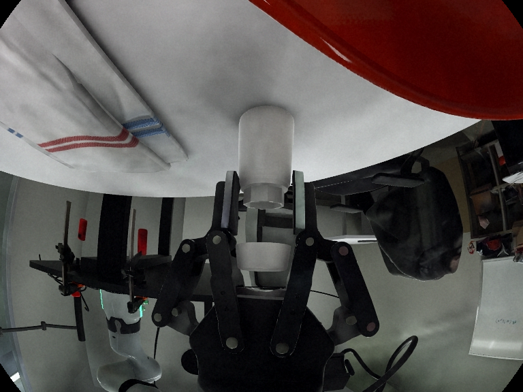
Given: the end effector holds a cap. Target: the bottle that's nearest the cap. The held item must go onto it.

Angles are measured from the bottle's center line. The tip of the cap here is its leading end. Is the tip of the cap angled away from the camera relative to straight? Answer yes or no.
yes

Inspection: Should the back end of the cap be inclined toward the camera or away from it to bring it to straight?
The back end should be inclined 7.0° away from the camera.

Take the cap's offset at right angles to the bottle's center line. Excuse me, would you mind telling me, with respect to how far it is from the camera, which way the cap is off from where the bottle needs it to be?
Too near the camera

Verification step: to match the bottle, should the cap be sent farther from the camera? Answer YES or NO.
YES
